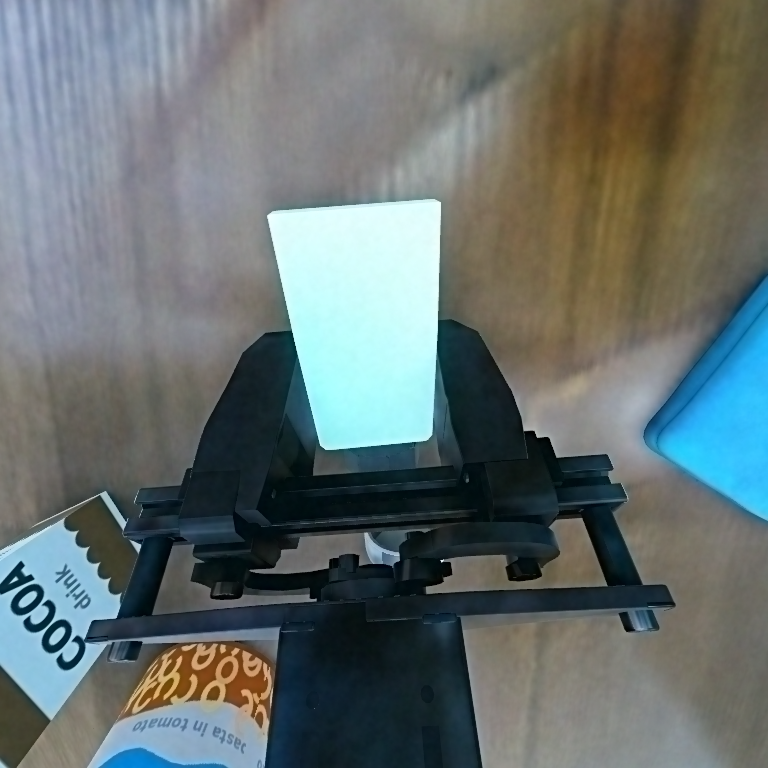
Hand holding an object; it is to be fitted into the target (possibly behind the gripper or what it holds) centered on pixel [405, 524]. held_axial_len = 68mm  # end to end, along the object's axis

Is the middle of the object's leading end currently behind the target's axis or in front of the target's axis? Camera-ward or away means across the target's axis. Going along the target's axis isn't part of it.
in front

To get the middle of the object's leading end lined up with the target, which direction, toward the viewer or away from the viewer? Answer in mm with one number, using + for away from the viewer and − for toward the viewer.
3.3

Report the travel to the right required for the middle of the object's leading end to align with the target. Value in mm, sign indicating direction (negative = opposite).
5.7

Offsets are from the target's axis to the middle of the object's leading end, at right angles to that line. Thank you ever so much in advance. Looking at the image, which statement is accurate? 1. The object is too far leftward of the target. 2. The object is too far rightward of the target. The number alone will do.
1
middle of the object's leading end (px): (383, 461)
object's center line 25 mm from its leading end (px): (376, 381)
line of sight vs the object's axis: 61.4 deg
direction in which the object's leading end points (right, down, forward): [0.08, 0.96, 0.28]
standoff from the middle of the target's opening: 25.1 mm
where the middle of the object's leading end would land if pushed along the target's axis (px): (388, 532)
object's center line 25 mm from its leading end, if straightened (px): (376, 381)
